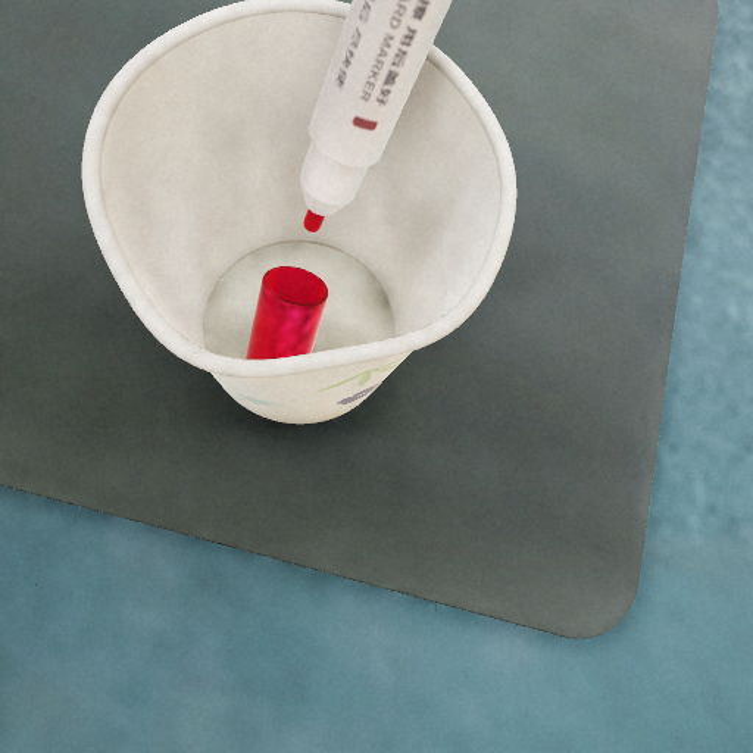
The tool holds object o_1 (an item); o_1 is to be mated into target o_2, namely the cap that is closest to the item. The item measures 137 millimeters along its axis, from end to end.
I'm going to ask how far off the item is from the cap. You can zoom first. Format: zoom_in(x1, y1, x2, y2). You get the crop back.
zoom_in(200, 70, 490, 360)
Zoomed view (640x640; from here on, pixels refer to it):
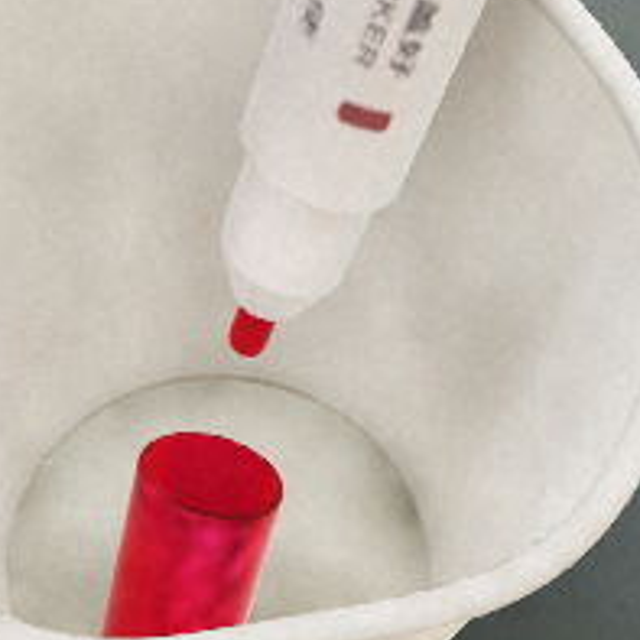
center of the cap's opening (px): (212, 473)
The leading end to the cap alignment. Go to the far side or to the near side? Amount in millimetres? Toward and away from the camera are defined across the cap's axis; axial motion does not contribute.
0.1 mm to the near side
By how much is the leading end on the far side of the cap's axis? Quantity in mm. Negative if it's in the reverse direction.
0.1
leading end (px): (243, 349)
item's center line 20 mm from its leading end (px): (307, 191)
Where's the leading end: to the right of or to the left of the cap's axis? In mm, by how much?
0.1 mm left
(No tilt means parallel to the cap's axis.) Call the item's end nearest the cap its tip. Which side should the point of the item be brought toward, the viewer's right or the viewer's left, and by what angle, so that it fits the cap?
The viewer's right, 6°
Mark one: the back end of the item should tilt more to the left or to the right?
left
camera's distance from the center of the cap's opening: 15.8 cm
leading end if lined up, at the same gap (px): (244, 350)
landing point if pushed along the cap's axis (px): (211, 472)
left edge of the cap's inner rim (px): (148, 456)
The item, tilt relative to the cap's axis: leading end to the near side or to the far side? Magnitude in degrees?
13 deg to the far side
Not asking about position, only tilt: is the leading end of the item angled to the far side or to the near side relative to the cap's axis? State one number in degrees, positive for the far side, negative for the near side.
13
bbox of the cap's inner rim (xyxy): [148, 435, 274, 513]
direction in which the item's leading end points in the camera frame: [-0.36, 0.53, 0.77]
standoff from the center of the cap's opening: 15.1 mm
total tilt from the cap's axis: 15 deg
